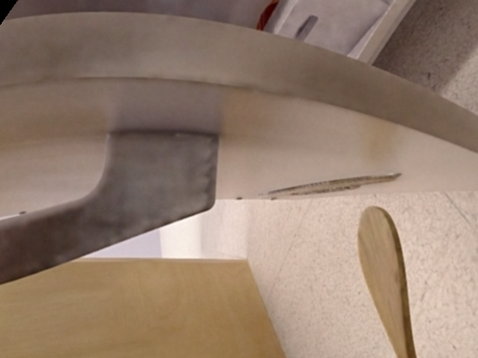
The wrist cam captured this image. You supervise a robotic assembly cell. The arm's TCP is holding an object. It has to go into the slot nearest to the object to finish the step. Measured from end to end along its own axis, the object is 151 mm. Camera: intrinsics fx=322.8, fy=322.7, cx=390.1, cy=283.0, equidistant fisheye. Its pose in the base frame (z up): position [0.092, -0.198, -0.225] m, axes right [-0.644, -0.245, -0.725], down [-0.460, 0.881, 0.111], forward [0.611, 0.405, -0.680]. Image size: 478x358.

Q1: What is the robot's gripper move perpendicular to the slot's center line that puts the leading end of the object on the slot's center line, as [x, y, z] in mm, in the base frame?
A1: [-5.9, -6.2, 14.5]
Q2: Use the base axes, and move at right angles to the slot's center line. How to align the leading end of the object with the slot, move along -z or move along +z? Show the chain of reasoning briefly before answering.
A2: Move right ≈ -4.9 mm, along [-0.46, -0.49, -0.74]
Move to the far side ≈ -16.1 mm, along [0.51, 0.54, -0.68]
z: -4.9 × -0.74 + -16.1 × -0.68 = 14.6 mm
Answer: +z
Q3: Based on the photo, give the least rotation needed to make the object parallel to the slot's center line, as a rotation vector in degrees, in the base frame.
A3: [-10, -11, -15]
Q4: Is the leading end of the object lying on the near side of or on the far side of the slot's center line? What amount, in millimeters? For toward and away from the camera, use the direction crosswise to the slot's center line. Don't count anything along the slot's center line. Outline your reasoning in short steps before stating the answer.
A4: Leading end at [367, 212], slot at [302, 32]
Gap along the axis ≈ 147.8 mm
Pushed straight in, it lands at [314, 45]
Its miss has a component of 16.5 px to the far side
Scale that way ≈ 1.02 px/mm
Offset = 16.5 / 1.02 = 16.2 mm
Answer: far side, 16.2 mm
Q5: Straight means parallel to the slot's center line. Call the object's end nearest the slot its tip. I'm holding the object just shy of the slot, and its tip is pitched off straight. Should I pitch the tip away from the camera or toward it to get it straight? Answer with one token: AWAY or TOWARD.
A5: TOWARD
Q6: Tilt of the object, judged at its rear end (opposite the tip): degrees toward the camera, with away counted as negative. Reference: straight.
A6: 21°
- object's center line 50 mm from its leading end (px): [391, 294]
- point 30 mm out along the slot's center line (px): [309, 54]
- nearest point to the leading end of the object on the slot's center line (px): [353, 203]
